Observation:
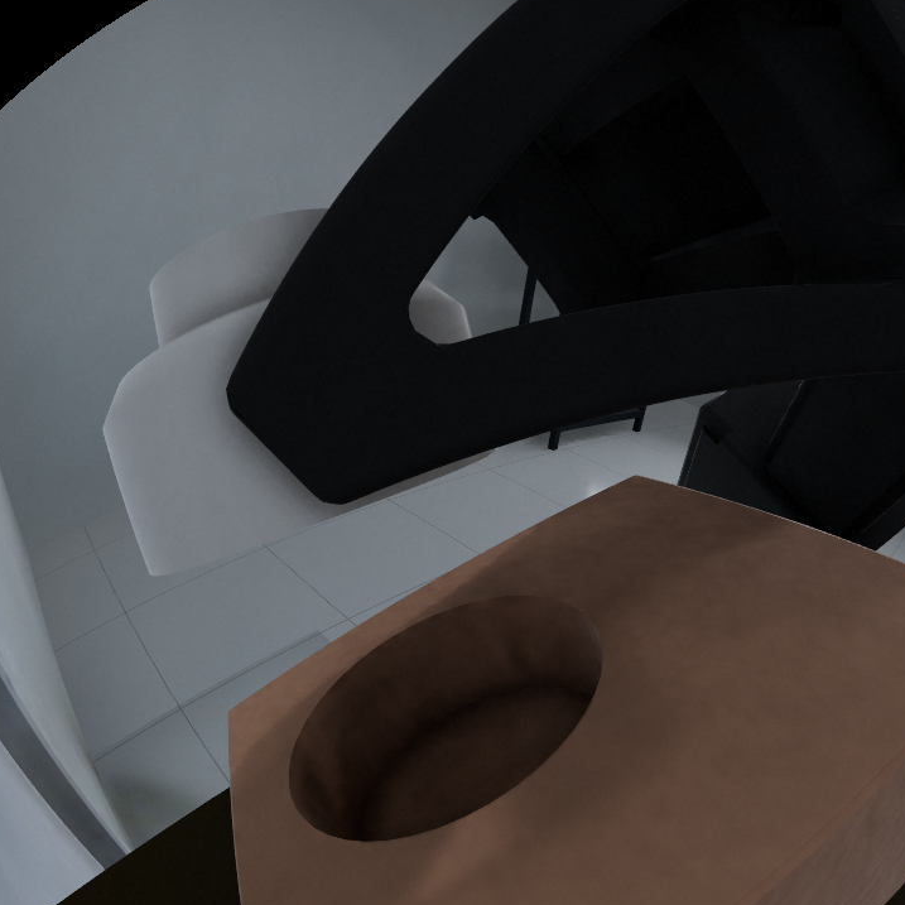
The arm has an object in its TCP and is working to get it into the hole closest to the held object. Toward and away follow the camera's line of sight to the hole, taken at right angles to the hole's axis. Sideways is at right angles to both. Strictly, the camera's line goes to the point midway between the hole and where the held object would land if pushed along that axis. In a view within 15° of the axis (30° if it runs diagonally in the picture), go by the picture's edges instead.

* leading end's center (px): (320, 495)
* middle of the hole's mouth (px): (433, 697)
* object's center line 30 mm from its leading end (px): (262, 277)
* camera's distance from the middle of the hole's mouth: 7.9 cm
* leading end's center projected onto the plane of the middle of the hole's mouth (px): (417, 672)

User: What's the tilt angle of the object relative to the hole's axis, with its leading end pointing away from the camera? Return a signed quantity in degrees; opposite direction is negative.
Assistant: -3

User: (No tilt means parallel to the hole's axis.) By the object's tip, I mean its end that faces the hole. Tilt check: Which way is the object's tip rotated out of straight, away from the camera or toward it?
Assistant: The tip is rotated 3° toward the camera.

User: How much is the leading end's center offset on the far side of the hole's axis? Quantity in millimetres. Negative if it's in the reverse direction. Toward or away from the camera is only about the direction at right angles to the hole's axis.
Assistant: 8.1

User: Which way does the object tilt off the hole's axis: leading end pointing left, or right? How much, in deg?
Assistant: left, 10 deg

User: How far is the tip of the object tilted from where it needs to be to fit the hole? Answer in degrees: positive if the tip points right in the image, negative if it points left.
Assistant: -10°
